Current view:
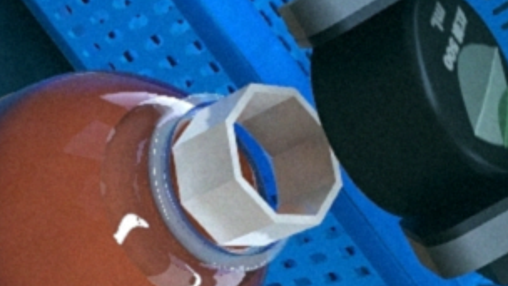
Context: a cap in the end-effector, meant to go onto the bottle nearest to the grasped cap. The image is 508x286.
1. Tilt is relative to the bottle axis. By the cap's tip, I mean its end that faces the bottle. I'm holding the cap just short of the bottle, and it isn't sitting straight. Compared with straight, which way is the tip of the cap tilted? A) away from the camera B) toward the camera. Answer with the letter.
B

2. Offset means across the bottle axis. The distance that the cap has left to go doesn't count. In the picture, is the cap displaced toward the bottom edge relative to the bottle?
Yes

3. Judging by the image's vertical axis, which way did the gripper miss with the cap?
Down

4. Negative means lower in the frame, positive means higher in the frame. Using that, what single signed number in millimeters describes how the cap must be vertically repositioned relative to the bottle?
+0.8 mm

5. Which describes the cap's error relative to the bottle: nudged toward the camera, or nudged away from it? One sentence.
It's nudged toward the camera.
